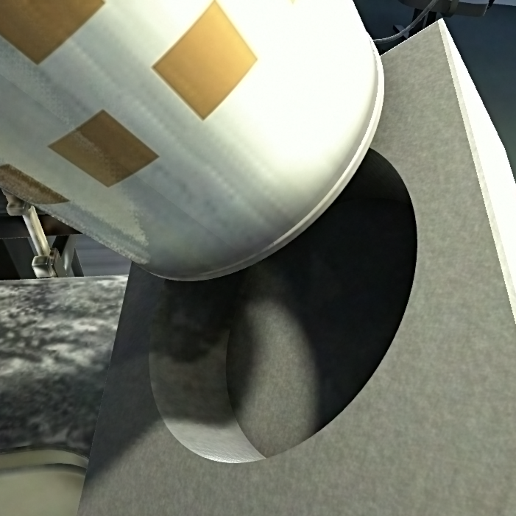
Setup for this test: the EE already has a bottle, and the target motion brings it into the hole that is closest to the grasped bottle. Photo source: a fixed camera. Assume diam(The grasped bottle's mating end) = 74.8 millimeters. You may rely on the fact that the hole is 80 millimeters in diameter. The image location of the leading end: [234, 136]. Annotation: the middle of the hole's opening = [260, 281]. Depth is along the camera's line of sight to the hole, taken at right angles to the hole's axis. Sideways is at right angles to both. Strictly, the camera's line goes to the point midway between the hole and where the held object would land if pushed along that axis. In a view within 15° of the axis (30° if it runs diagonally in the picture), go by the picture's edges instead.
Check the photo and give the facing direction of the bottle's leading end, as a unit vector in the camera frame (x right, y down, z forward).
[0.43, 0.39, 0.81]
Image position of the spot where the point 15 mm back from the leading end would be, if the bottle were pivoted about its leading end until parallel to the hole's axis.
[184, 91]
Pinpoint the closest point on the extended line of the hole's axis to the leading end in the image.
[206, 249]
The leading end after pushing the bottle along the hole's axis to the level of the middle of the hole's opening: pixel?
[280, 176]
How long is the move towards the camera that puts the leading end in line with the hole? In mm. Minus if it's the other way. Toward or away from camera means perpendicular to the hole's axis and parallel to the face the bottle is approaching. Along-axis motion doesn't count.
18.9
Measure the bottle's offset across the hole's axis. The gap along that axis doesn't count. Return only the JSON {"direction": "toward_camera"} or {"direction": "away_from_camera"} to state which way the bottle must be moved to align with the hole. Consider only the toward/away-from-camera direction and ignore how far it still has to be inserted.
{"direction": "toward_camera"}
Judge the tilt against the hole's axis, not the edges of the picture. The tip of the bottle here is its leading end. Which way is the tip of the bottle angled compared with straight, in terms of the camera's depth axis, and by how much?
Away from the camera, 8°
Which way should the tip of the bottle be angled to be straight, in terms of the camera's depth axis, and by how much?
Toward the camera, 8°
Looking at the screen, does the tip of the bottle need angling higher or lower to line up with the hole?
Higher
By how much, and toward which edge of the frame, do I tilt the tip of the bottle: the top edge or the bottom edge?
4° toward the top edge
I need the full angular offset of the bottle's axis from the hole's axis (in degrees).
9
